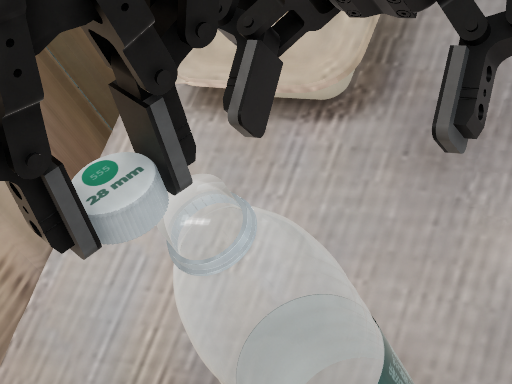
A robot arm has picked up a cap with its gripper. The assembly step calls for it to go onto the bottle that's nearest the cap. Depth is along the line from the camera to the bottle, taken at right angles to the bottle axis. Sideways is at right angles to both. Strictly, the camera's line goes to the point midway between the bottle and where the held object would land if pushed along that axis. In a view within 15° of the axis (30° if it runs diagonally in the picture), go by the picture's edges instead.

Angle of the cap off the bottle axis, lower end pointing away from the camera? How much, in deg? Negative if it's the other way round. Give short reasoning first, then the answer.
Lower end at (123, 211)
10 mm back along its center line: (114, 188)
If it were straight, that would be at (109, 194)
The difference has a component of 2.0 px farther from the camera
At about 2.16 px/mm, that's 2.0 / 2.16 = 0.9 mm
Its upper end leans asin(0.9 / 10) = 5° that way, so its lower end points closer to the camera
=> -5
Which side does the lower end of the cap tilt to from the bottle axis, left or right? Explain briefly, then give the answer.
Lower end at (123, 211)
10 mm back along its center line: (114, 188)
If it were straight, that would be at (109, 194)
The difference has a component of 6.7 px right
At about 3.15 px/mm, that's 6.7 / 3.15 = 2.1 mm
Its upper end leans asin(2.1 / 10) = 12° that way, so its lower end points left
=> left
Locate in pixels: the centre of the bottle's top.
(191, 206)
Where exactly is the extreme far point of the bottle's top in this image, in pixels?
(173, 184)
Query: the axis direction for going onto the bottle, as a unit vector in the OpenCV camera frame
[0.37, 0.56, 0.74]
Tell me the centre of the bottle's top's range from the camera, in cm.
37.0 cm
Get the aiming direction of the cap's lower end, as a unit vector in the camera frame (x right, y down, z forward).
[0.24, 0.73, 0.64]
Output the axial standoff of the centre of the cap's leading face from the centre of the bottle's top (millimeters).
5.7 mm
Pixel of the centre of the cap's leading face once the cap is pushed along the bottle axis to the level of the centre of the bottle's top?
(131, 220)
